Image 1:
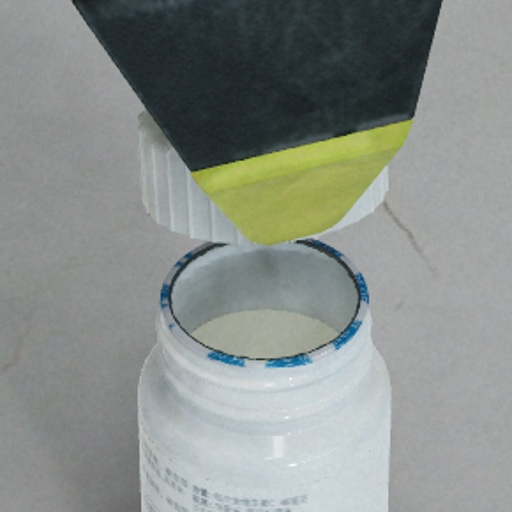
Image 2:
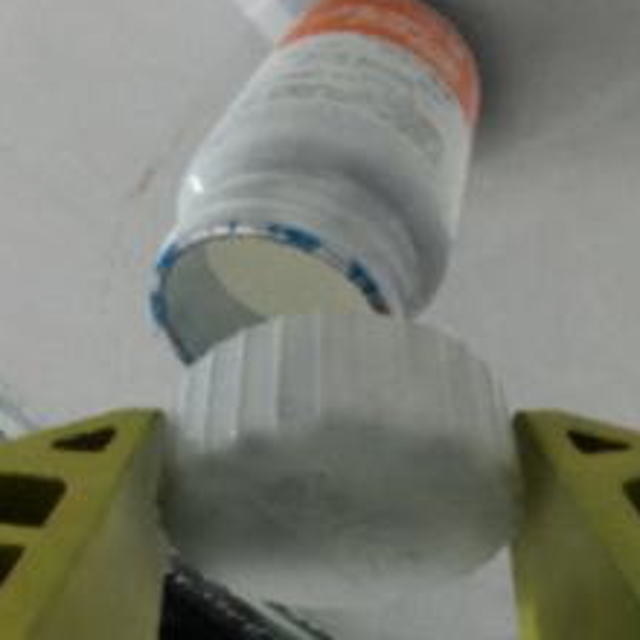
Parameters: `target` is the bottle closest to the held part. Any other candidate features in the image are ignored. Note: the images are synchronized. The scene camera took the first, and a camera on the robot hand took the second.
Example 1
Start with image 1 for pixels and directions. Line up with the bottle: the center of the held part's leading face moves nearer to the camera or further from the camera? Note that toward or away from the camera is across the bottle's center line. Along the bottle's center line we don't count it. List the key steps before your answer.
Image 1: leading end at (265, 191), bottle at (264, 295)
Image 2: leading end at (338, 430), bottle at (269, 331)
Let g be the gap along the axis, d the offset away from image 1's camera, and s the offset to the right in image 1
s ≈ 0.2 mm
In image 1 it looks 17.7 mm out along the axis: 0.76 g + 0.65 d = 17.7
In image 2 it looks 12.9 mm across the axis (right is positive): 0.99 d + 0.12 s = 12.9
Solving: g = 12.2 mm, d = 13.0 mm
Answer: Nearer
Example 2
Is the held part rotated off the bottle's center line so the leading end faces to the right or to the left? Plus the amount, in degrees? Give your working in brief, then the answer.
Leading end at (265, 191)
10 mm back along its center line: (261, 138)
If it were straight, that would be at (264, 146)
The difference has a component of 3.3 px to the left
At about 5.93 px/mm, that's 3.3 / 5.93 = 0.6 mm
Its back end leans asin(0.6 / 10) = 3° that way, so its leading end points to the right
Answer: 3 degrees right
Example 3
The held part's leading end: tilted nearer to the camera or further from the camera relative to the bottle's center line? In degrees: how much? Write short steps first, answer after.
Leading end at (265, 191)
10 mm back along its center line: (261, 138)
If it were straight, that would be at (264, 146)
The difference has a component of 9.2 px further from the camera
At about 3.7 px/mm, that's 9.2 / 3.7 = 2.5 mm
Its back end leans asin(2.5 / 10) = 14° that way, so its leading end points nearer to the camera
Answer: 14 degrees nearer
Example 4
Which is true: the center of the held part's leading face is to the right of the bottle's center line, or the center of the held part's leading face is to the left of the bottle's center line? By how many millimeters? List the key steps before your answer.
Leading end at (265, 191), bottle at (264, 295)
Gap along the axis ≈ 12.2 mm
Pushed straight on, it lands at (265, 246)
Its miss has a component of 1.1 px to the right
Scale that way ≈ 5.86 px/mm
Offset = 1.1 / 5.86 = 0.2 mm
Answer: 0.2 mm right
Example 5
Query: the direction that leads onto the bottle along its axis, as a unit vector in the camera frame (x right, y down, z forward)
[0.03, 0.76, 0.65]
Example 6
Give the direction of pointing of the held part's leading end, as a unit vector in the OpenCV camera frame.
[0.08, 0.90, 0.43]
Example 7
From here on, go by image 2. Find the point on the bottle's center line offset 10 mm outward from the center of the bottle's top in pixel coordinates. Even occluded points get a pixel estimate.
(246, 383)
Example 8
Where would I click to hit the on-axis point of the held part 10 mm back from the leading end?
(340, 496)
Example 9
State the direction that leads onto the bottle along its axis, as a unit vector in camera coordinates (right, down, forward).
[0.25, -0.53, 0.81]
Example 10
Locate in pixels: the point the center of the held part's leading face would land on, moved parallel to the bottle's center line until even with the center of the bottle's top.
(359, 362)
